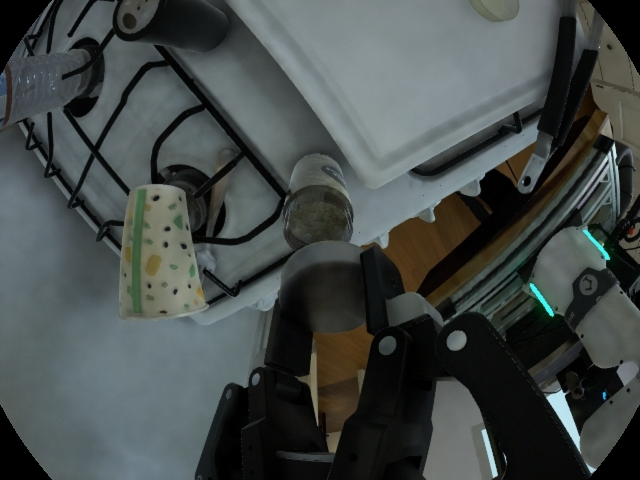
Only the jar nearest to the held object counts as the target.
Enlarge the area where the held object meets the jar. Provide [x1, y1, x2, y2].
[210, 150, 380, 320]
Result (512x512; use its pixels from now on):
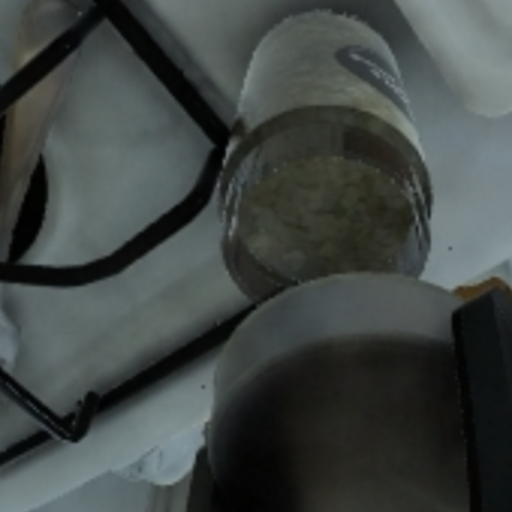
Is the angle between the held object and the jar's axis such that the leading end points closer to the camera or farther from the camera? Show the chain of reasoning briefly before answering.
If it were straight, the held object would be seen about 44° from end-on
It's seen about 42° from end-on
Its rear end leans 44 - 42 = 2° closer to the camera, so its leading end points farther from the camera
So: Farther
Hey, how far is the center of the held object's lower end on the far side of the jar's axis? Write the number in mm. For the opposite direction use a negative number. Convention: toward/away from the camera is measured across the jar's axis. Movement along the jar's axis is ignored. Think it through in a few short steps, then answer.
Leading end at (363, 396), jar at (325, 245)
Gap along the axis ≈ 32.7 mm
Pushed straight on, it lands at (355, 274)
Its miss has a component of 31.0 px farther from the camera
Scale that way ≈ 4.53 px/mm
Offset = 31.0 / 4.53 = 6.8 mm
So: +6.8
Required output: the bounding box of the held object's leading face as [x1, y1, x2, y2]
[214, 269, 510, 494]
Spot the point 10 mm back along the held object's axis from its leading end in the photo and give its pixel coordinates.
(366, 443)
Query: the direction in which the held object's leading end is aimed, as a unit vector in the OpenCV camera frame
[-0.01, -0.53, 0.85]
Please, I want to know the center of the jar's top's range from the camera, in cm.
13.6 cm
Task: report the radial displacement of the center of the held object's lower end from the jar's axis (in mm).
8.6
